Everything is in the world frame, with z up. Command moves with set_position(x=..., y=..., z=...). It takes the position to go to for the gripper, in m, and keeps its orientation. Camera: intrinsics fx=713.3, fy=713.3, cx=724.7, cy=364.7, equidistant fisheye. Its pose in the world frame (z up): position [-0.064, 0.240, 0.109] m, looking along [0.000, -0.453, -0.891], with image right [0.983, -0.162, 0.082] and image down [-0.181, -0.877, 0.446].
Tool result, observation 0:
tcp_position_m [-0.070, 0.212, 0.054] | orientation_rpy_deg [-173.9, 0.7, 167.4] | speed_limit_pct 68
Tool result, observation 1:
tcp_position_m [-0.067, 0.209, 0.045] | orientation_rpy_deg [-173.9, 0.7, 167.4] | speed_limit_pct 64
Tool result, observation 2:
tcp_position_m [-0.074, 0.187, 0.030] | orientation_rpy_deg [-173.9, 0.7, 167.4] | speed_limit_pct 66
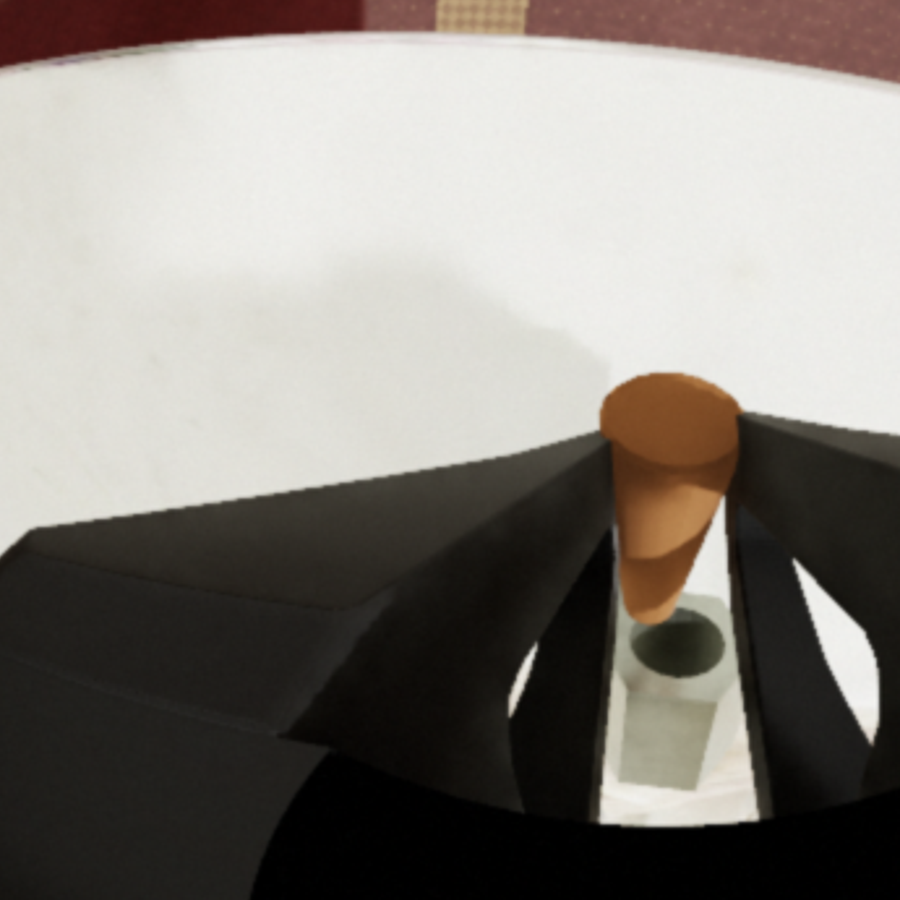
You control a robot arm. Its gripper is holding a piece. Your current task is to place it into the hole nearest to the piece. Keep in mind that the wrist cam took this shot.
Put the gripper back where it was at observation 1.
set_position(x=-0.067, y=0.209, z=0.045)
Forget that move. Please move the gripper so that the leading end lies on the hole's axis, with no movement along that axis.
set_position(x=-0.069, y=0.185, z=0.031)
